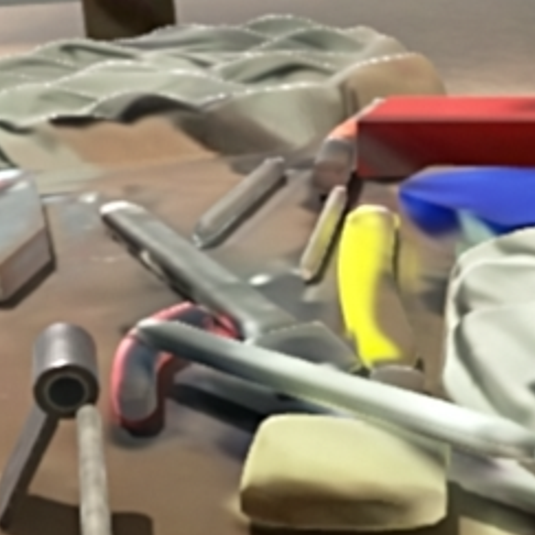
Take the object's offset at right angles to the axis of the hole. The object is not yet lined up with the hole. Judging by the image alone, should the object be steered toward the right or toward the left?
Toward the left
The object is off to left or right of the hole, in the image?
Right
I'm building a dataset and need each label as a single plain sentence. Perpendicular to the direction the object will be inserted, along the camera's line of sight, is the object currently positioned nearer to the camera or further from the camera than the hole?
It is positioned nearer to the camera.
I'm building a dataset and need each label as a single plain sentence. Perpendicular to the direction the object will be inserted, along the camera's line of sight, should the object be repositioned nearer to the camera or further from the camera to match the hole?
It should be repositioned further from the camera.
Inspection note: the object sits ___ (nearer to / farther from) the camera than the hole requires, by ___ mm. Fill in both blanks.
Nearer to, 1.8 mm
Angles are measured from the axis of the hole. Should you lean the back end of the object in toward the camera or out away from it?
away
